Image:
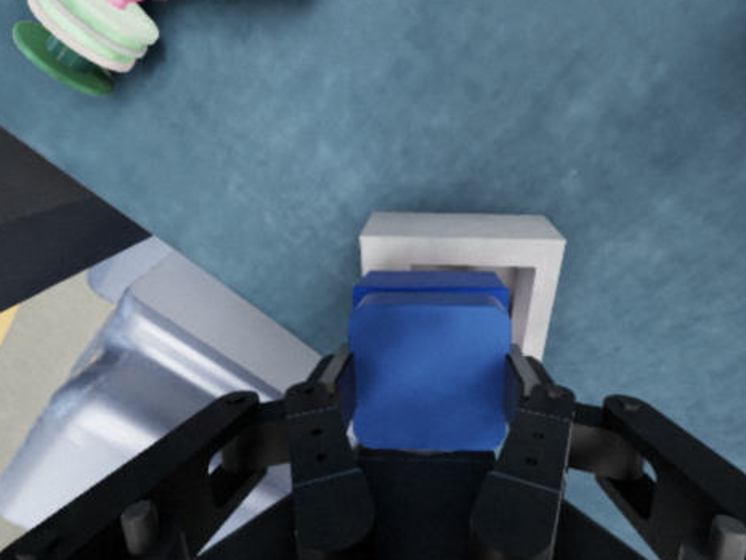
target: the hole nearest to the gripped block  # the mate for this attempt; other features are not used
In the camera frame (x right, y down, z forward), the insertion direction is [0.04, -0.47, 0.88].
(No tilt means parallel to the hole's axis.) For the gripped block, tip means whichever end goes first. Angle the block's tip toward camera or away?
toward
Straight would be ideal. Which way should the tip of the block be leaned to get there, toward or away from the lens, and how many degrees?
Toward the lens, 14°
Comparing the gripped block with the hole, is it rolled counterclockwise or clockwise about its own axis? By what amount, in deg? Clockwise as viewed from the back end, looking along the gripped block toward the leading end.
Counterclockwise, 1°
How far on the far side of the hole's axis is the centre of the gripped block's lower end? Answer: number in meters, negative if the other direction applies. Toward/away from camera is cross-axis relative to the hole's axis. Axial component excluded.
-0.0021
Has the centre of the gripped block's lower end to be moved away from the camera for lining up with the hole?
Yes
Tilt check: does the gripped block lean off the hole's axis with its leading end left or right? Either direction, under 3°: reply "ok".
ok
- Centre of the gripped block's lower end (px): [430, 331]
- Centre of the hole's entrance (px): [466, 320]
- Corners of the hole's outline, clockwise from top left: [406, 263], [536, 267], [518, 370], [407, 366]
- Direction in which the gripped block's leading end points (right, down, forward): [0.05, -0.24, 0.97]
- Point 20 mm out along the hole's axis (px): [469, 341]
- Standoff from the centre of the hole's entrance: 0.0116 m
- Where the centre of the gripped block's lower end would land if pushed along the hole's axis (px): [430, 319]
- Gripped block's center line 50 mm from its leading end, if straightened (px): [430, 399]
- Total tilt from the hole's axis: 14°
